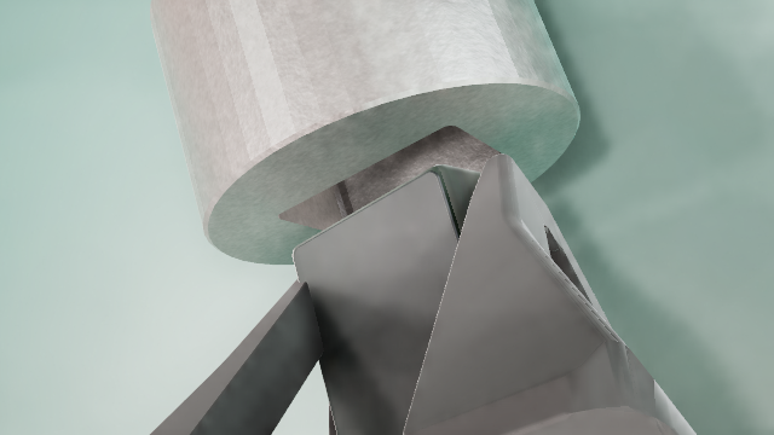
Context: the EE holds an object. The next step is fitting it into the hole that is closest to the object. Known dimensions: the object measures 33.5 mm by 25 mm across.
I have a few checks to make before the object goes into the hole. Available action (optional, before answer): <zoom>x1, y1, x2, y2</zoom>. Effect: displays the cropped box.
<zoom>220, 0, 630, 410</zoom>
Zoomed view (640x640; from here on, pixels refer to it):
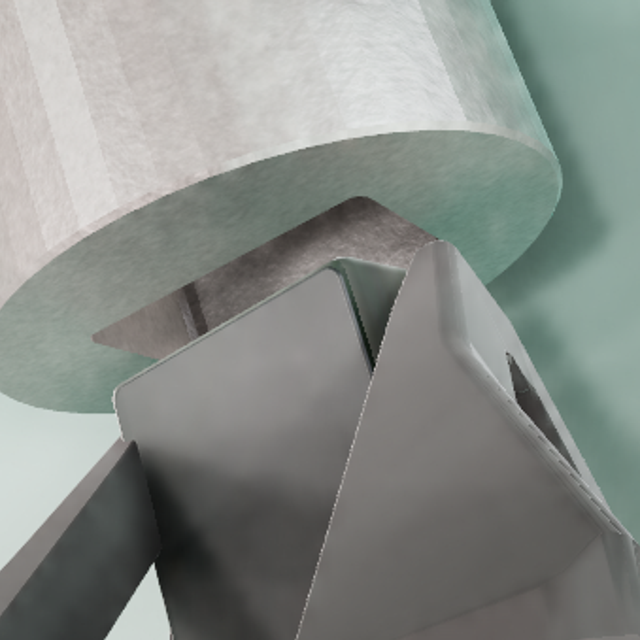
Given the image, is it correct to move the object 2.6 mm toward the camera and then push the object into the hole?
Not yet. That move goes the wrong way. Roll the object 12 degrees clockwise, as seen from its rear end. Shift the object 2.6 mm away from the camera. Then slide it straight in.
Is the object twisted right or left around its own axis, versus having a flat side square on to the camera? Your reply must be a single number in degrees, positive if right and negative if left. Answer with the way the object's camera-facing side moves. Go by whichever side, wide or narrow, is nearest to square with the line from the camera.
-35
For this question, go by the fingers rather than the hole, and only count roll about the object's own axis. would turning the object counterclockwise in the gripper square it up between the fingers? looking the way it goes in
no
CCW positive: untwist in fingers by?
-11°
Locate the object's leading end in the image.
x=290, y=332
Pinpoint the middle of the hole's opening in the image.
x=275, y=293
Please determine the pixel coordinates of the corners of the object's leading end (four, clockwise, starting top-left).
x=102, y=386, x=338, y=247, x=477, y=278, x=252, y=398
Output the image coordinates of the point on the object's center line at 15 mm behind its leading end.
x=330, y=464
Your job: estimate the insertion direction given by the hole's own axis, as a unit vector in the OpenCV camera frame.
[-0.30, -0.90, 0.33]
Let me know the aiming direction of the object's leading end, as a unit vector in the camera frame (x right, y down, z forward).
[-0.27, -0.91, 0.32]
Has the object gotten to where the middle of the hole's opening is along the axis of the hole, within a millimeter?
no
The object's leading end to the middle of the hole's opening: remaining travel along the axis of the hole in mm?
5.7 mm
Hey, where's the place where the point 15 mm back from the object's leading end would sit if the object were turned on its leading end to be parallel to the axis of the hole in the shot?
x=334, y=462
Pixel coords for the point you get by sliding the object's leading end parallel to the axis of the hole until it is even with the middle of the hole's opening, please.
x=274, y=284
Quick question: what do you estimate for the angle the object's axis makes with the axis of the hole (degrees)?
2 degrees
